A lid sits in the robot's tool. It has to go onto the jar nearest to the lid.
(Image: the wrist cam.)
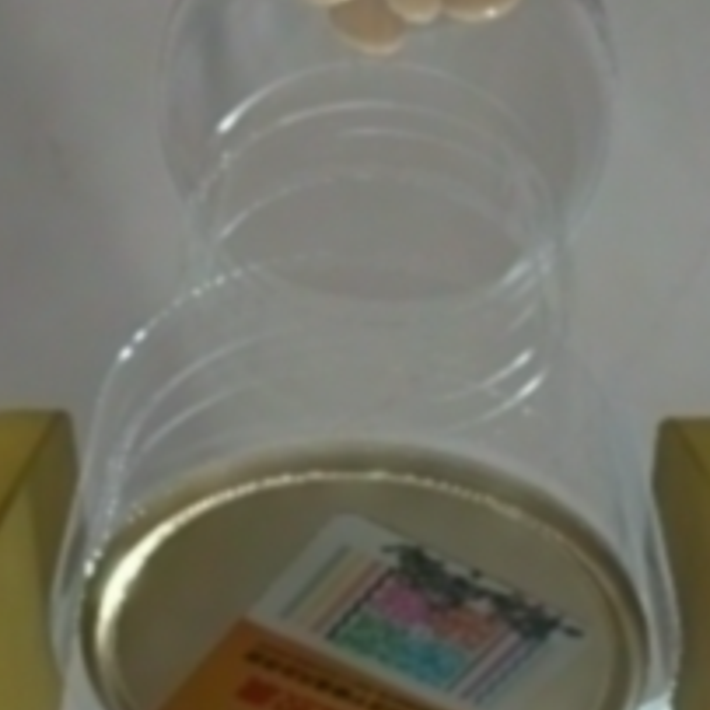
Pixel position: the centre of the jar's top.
(370, 322)

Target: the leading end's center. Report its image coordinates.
(363, 467)

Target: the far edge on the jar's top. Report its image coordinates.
(362, 465)

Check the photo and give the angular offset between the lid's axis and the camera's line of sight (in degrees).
47.3

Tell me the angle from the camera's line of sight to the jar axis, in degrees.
41.7

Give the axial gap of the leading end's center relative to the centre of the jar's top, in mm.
18.9

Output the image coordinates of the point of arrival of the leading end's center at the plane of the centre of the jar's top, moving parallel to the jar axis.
(373, 289)

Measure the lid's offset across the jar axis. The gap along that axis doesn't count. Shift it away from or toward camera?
Away

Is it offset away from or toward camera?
Toward
